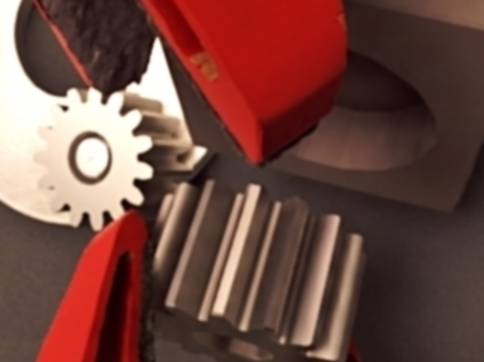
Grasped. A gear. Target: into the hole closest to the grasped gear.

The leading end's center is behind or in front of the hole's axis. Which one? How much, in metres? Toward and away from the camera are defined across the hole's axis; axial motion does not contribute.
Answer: behind, 0.0203 m

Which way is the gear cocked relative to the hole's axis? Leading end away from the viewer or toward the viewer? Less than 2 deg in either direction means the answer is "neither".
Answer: away

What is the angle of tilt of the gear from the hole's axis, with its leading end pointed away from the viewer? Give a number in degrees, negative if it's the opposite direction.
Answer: 4

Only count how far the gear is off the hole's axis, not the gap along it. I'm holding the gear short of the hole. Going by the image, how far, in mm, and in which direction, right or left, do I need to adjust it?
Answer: 2.4 mm, right

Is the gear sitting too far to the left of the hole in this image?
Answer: Yes

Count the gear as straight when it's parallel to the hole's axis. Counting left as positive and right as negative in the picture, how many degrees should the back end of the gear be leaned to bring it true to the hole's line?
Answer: 3°

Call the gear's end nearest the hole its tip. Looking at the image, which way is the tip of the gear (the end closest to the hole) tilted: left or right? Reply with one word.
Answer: left
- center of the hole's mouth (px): x=320, y=111
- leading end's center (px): x=264, y=231
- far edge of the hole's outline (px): x=302, y=158
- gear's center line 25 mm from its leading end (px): x=232, y=345
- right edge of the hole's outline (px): x=431, y=148
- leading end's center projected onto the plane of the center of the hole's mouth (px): x=293, y=150
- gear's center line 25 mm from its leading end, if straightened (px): x=224, y=344
